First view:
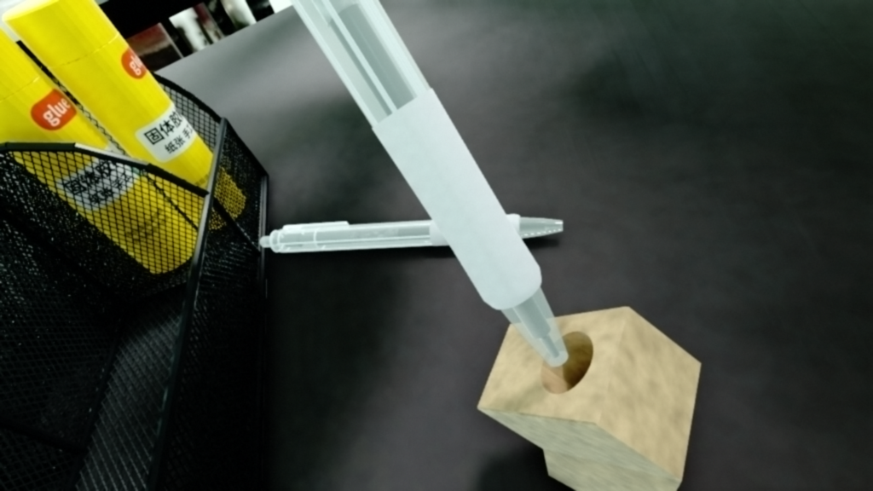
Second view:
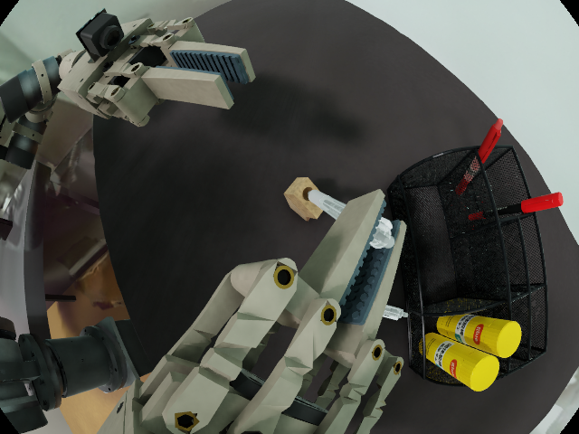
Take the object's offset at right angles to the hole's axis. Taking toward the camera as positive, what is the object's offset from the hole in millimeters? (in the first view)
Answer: 0.7 mm
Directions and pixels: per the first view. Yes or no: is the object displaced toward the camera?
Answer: Yes
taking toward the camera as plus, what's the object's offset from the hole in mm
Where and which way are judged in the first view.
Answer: +0.7 mm
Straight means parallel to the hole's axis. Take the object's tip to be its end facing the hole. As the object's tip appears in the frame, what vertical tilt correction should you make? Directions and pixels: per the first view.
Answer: Tip tilted up
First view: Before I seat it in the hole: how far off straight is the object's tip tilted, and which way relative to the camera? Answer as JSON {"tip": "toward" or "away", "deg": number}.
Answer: {"tip": "away", "deg": 2.6}
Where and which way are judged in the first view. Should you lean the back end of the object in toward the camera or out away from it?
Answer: away
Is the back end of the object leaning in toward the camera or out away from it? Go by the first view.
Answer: toward
